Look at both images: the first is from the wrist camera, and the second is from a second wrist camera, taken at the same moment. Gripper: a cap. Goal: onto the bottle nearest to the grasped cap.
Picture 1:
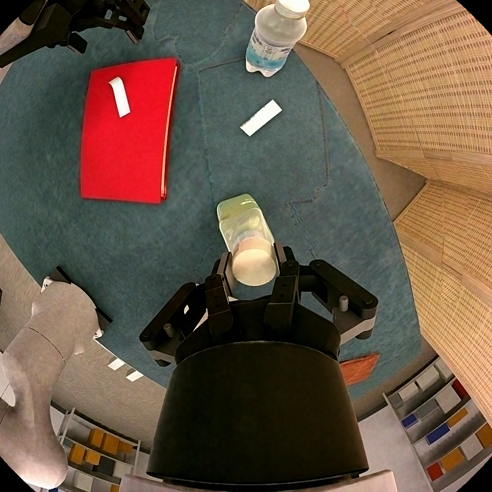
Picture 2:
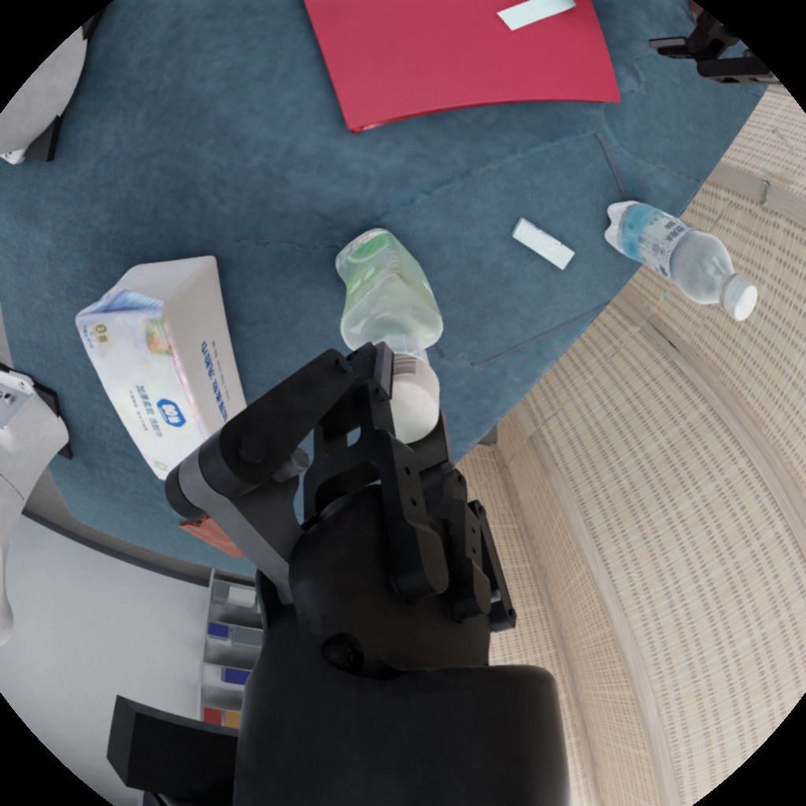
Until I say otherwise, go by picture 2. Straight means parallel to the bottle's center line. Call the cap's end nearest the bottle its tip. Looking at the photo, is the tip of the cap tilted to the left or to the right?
To the right.
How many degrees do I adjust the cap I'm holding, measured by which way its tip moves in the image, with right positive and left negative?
-9°
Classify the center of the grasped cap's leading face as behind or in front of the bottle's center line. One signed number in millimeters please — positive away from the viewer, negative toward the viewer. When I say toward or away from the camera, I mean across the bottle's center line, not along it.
0
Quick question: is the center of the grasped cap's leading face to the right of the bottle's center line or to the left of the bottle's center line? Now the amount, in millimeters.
0 mm
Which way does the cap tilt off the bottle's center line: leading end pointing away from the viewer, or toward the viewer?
away
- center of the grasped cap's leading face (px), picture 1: [254, 256]
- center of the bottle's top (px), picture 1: [253, 252]
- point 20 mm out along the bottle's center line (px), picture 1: [255, 262]
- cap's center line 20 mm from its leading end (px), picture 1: [254, 269]
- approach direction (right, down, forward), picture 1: [-0.09, -0.39, 0.92]
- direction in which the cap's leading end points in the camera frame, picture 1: [0.04, -0.49, 0.87]
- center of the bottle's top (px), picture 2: [398, 378]
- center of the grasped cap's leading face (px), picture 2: [399, 388]
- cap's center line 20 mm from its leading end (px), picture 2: [395, 415]
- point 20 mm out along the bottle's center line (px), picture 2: [401, 406]
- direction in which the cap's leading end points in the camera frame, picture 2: [0.07, -0.62, 0.78]
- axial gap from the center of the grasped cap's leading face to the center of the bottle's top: 7 mm
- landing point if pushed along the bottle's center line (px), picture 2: [397, 379]
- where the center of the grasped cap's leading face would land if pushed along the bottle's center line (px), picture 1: [253, 252]
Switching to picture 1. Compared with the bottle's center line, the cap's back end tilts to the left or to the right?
left
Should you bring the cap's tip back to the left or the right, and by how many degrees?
The left, 9°
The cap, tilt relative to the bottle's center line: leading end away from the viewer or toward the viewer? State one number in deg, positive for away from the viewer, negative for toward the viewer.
-5
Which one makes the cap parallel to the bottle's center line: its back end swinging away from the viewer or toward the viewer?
toward
